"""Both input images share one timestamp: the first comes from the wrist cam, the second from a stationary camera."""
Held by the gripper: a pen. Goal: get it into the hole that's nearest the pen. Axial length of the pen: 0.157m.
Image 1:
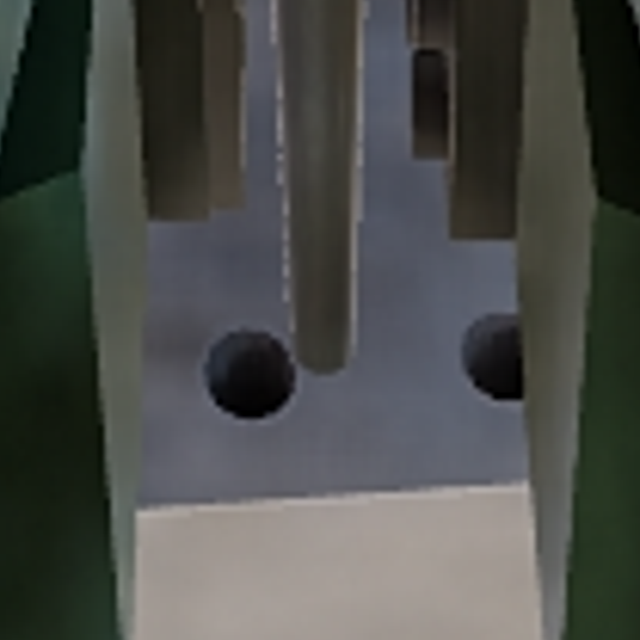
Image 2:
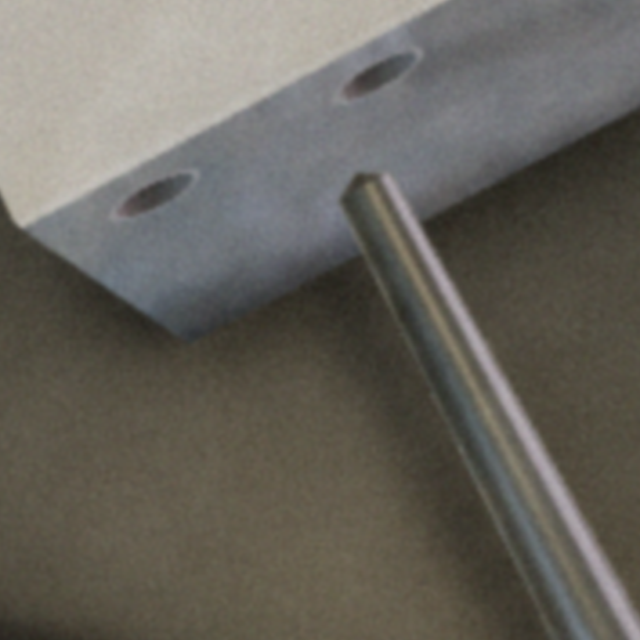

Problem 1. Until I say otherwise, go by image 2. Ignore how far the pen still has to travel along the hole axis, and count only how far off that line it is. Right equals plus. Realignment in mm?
4 mm
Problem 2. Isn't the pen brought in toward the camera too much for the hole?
Yes
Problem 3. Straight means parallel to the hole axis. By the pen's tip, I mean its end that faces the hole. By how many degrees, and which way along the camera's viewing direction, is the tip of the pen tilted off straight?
11° toward the camera
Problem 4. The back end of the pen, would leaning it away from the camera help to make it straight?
No
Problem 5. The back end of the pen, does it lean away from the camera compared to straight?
Yes
